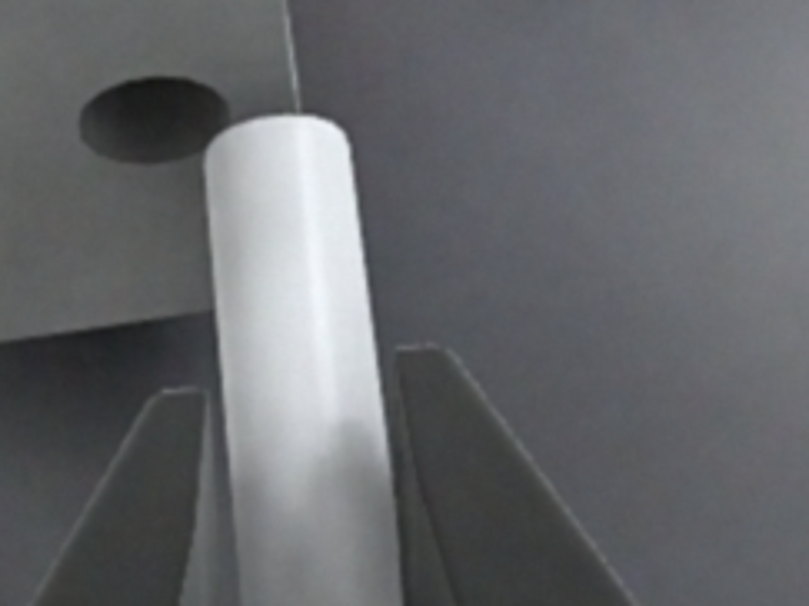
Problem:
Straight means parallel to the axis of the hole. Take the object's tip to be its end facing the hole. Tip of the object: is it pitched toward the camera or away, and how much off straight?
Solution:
Toward, 9.6°
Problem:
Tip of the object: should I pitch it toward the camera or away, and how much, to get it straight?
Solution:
Away, 9.6°
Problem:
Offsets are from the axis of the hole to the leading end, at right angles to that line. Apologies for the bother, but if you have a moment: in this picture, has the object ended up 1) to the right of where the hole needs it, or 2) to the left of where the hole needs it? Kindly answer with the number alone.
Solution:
1
